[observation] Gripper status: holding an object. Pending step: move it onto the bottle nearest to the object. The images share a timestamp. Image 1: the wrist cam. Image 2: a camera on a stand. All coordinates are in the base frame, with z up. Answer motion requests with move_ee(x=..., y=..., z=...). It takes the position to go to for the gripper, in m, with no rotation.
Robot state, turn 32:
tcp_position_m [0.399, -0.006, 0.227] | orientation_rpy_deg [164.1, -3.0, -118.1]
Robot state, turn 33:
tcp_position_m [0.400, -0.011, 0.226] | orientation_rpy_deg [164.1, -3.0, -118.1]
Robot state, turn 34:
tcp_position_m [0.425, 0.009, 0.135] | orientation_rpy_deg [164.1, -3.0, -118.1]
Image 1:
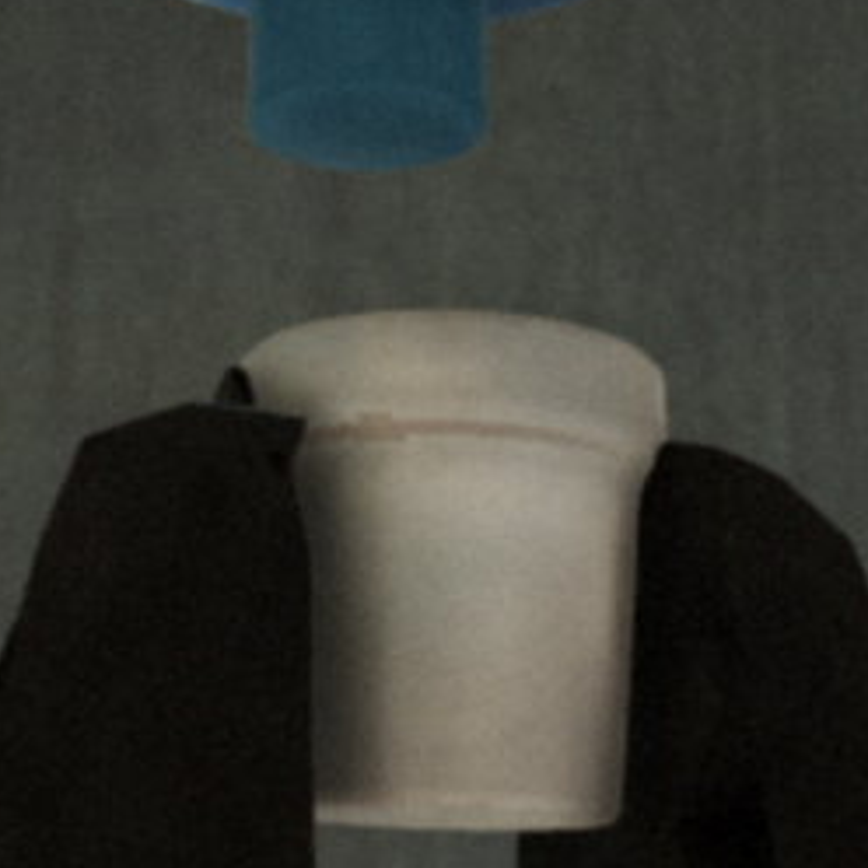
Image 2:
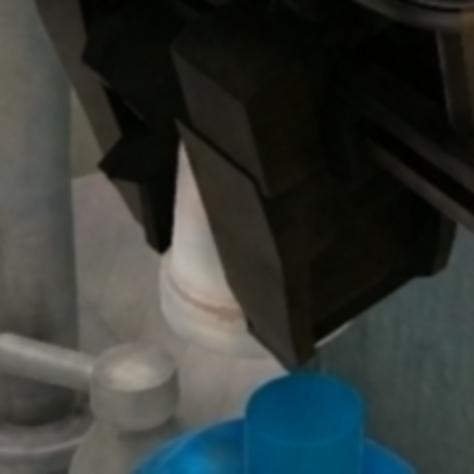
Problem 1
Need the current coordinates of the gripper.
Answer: [0.425, 0.009, 0.135]
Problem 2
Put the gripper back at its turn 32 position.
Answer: move_ee(x=0.399, y=-0.006, z=0.227)
